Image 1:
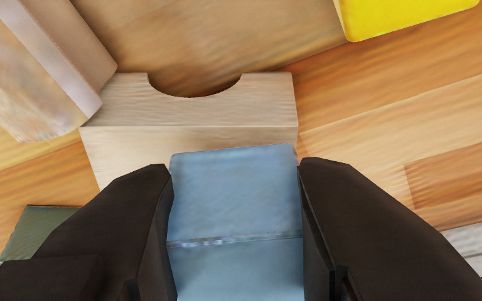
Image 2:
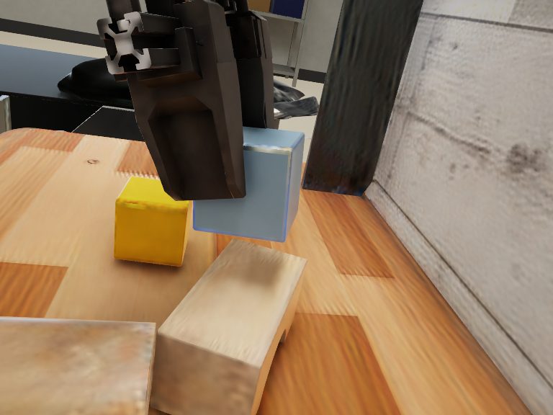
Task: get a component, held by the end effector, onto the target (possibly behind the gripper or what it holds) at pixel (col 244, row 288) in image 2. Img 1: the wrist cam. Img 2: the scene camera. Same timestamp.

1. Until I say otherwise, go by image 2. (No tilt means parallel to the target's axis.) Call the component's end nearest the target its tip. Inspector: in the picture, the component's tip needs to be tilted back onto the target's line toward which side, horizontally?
Left

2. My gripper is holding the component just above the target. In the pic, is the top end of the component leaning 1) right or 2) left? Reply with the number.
2

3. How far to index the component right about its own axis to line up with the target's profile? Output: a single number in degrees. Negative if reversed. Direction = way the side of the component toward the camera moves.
-4

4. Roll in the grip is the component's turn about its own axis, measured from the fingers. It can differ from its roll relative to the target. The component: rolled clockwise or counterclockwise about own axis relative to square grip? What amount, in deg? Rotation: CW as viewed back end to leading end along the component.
1° counterclockwise

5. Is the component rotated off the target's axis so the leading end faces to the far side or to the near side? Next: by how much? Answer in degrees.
5° to the near side

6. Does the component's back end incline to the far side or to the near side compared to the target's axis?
far side

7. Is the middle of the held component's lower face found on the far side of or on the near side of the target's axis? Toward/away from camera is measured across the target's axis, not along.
far side

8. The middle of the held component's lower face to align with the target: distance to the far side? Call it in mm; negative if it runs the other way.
-15.3

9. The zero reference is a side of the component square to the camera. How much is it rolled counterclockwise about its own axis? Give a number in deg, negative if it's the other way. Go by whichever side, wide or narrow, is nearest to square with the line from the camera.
-13
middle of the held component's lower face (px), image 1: (238, 193)
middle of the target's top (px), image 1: (191, 166)
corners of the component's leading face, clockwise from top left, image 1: (170, 151), (294, 140), (296, 229), (190, 238)
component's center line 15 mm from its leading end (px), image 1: (239, 236)
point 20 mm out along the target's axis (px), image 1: (183, 219)
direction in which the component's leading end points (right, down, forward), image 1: [-0.03, -0.57, 0.82]
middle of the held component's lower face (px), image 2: (248, 221)
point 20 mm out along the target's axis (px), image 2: (254, 234)
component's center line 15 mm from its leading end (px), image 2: (251, 178)
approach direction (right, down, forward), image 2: [-0.18, 0.90, 0.41]
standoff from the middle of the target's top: 16.3 mm
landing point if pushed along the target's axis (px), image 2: (241, 262)
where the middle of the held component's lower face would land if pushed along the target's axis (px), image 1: (239, 150)
